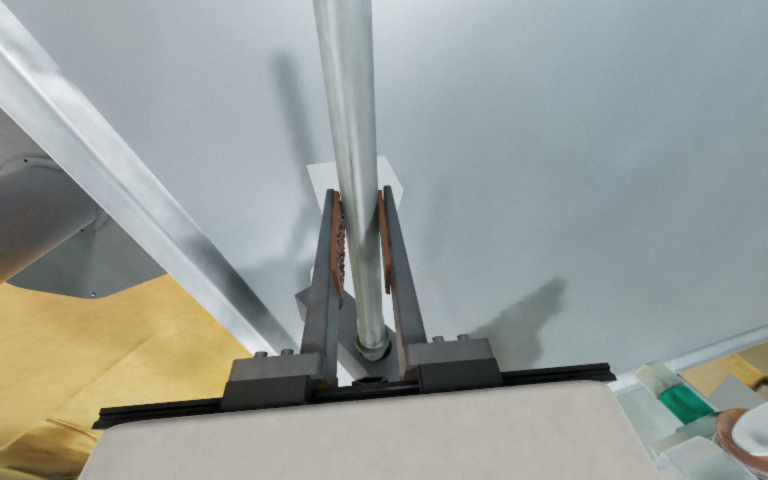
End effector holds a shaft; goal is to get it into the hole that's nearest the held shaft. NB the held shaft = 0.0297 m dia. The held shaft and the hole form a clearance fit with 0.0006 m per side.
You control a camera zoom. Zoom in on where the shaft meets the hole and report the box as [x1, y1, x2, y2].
[300, 210, 480, 390]
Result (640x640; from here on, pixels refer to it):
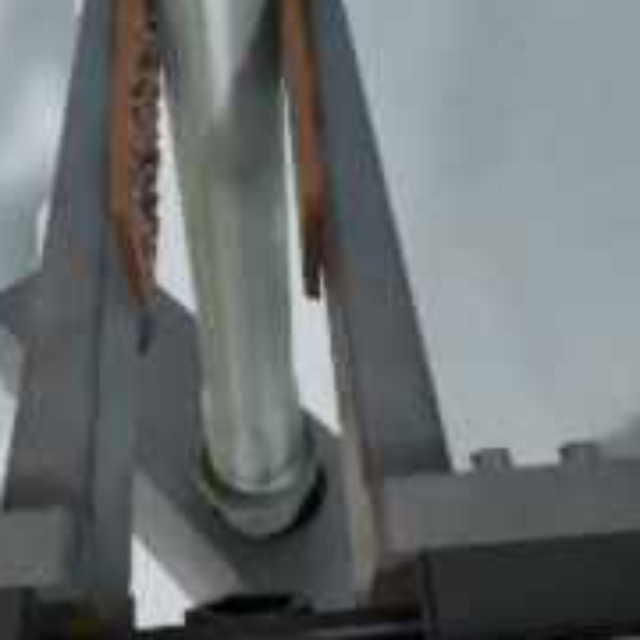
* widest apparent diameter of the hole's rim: 118 px
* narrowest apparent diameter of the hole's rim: 102 px
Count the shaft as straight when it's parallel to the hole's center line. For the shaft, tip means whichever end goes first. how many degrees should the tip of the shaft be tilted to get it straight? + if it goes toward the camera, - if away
+8°
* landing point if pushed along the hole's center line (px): (260, 501)
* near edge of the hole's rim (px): (271, 537)
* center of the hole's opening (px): (267, 483)
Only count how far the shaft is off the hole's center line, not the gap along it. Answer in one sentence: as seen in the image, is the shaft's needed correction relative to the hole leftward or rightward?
Its needed correction is rightward.
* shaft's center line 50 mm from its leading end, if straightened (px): (250, 361)
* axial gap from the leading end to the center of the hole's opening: 1.8 mm
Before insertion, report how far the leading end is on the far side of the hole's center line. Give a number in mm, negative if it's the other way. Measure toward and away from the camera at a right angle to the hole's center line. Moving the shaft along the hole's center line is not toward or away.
-5.1
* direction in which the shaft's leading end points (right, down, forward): [0.02, 0.75, 0.66]
